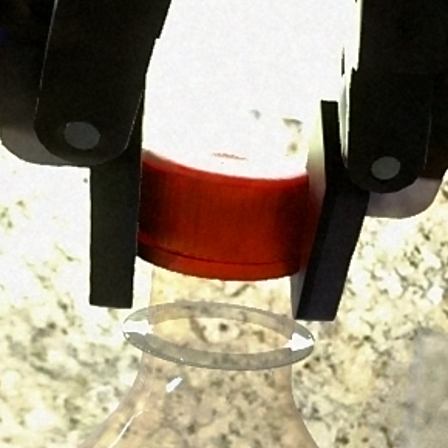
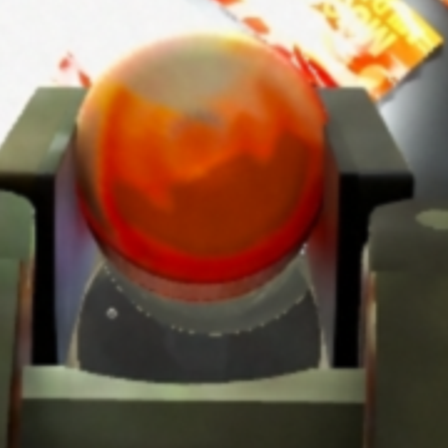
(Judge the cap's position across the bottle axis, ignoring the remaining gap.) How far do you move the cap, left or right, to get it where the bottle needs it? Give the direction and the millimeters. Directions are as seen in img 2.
2.0 mm right
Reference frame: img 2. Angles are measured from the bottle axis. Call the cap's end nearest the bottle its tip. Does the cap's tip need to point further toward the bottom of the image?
Yes
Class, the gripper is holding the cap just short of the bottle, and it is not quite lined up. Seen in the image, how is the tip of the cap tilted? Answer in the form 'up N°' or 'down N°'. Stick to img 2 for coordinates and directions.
up 3°
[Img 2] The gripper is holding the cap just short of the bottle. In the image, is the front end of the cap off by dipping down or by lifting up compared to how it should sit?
up
